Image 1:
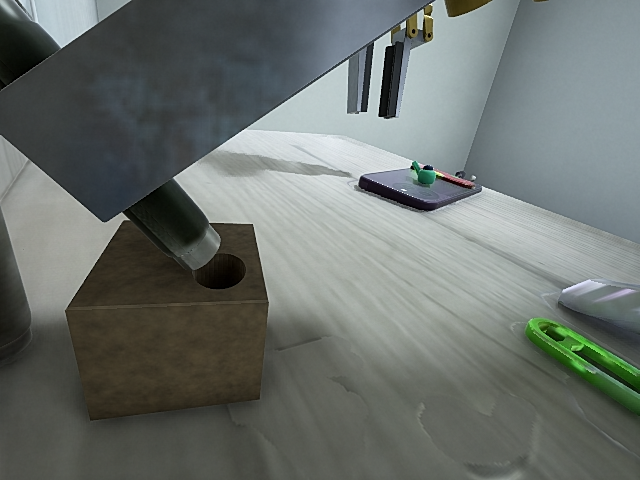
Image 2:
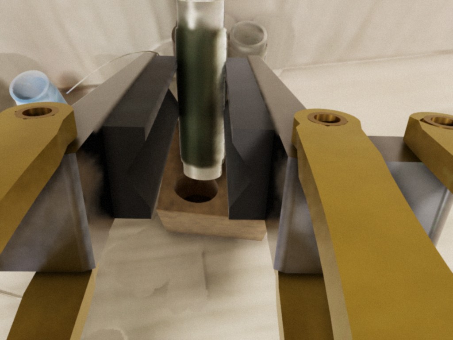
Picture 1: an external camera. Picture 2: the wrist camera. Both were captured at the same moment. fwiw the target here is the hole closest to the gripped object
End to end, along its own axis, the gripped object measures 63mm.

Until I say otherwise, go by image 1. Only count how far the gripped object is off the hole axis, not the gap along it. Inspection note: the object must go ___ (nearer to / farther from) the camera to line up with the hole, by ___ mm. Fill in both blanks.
Nearer to, 3 mm
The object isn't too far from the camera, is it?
Yes, it is.
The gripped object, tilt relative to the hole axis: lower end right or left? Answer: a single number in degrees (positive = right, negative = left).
36
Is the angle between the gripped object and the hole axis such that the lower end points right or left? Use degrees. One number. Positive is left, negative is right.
-36
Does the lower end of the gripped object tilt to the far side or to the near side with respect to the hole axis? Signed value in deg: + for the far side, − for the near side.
3
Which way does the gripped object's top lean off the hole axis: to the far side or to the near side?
near side
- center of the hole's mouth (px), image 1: (219, 269)
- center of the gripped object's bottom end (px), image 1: (202, 251)
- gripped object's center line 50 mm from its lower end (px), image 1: (24, 59)
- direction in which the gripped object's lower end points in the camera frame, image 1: [0.43, 0.70, 0.57]
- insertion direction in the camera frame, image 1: [-0.14, 0.89, 0.42]
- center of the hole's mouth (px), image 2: (195, 186)
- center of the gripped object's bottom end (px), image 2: (202, 172)
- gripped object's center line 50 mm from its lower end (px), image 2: (201, 41)
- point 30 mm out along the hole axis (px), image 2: (191, 153)
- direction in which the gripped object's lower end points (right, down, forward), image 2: [-0.02, 0.86, 0.51]
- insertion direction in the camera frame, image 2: [-0.03, 0.40, 0.92]
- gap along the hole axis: 4 mm
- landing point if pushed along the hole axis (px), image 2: (203, 176)
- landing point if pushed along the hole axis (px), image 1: (202, 265)
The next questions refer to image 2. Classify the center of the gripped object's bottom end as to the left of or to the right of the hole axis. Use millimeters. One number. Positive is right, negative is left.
3
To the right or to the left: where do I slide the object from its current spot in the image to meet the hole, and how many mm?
To the left, 3 mm
